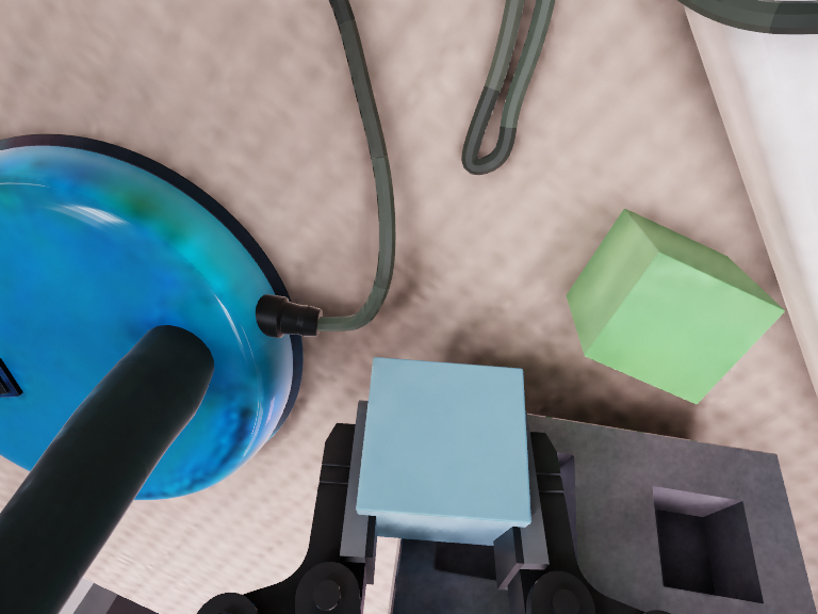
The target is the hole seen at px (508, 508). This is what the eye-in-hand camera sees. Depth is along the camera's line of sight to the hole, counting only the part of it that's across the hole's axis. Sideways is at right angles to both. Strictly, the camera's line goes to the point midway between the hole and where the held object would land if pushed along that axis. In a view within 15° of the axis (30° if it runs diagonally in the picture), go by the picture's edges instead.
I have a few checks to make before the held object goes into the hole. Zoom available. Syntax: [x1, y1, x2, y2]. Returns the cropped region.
[200, 154, 660, 614]
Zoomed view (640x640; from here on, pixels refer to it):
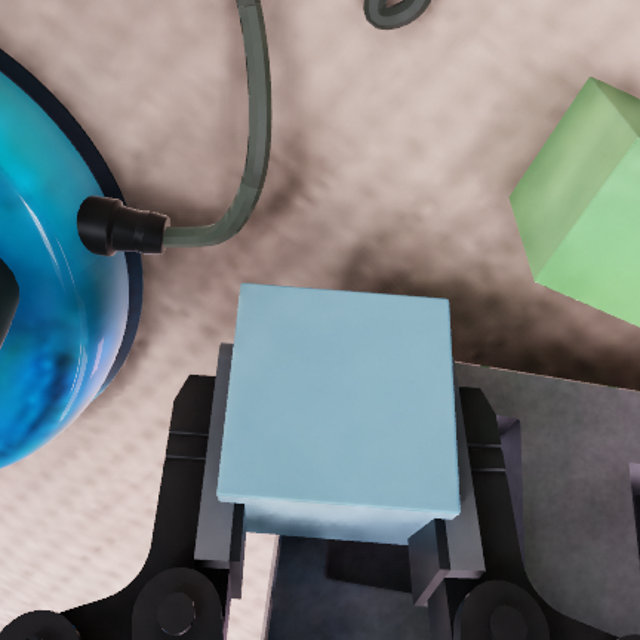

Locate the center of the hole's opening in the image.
(428, 493)

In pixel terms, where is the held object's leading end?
(325, 444)

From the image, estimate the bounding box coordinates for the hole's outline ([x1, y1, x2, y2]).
[323, 390, 526, 613]

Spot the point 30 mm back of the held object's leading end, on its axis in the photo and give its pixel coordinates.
(341, 401)

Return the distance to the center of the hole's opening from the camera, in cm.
15.5 cm

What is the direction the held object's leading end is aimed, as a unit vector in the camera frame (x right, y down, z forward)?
[-0.05, 0.51, 0.86]

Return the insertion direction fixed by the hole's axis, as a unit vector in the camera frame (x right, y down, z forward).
[-0.06, 0.55, 0.83]

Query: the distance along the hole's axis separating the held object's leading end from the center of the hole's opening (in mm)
3.6 mm

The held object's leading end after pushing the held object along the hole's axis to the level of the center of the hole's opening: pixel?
(323, 450)

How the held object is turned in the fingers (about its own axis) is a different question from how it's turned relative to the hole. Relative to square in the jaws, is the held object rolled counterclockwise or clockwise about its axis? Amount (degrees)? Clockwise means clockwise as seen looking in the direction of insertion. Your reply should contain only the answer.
clockwise, 2 degrees

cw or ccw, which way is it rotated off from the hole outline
ccw

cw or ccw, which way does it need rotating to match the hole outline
cw

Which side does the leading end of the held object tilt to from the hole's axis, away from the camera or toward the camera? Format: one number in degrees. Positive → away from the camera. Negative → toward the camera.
+3

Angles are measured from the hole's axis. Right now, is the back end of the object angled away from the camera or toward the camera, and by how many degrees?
Toward the camera, 3 degrees
